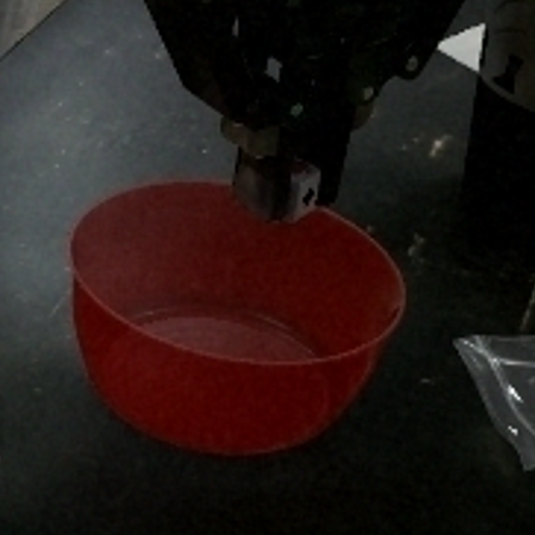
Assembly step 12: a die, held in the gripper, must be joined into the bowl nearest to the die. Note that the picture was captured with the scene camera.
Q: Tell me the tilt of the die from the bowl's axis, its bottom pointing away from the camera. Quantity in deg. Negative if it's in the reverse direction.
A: 1
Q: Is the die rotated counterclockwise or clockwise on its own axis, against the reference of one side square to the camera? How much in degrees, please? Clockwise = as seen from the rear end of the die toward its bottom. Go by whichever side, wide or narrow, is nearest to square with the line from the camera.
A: Hard to tell from this view: probably between 46° clockwise and 17° clockwise. I'd look again from closer, or from another side.
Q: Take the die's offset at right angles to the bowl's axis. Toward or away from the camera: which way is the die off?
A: Toward the camera
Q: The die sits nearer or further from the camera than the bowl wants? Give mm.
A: Nearer, 8.0 mm.
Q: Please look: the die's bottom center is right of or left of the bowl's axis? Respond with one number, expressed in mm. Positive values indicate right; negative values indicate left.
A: 11.7
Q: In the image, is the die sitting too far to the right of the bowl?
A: Yes
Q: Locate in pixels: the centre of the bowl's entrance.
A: (237, 264)
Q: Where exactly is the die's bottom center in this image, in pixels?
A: (284, 207)
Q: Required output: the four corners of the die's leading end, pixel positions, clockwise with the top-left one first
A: (252, 206), (276, 190), (316, 208), (292, 225)
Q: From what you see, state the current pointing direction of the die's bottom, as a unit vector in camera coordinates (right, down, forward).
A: [-0.17, 0.87, 0.47]
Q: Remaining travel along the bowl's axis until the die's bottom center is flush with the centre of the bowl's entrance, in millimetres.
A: 30.3 mm
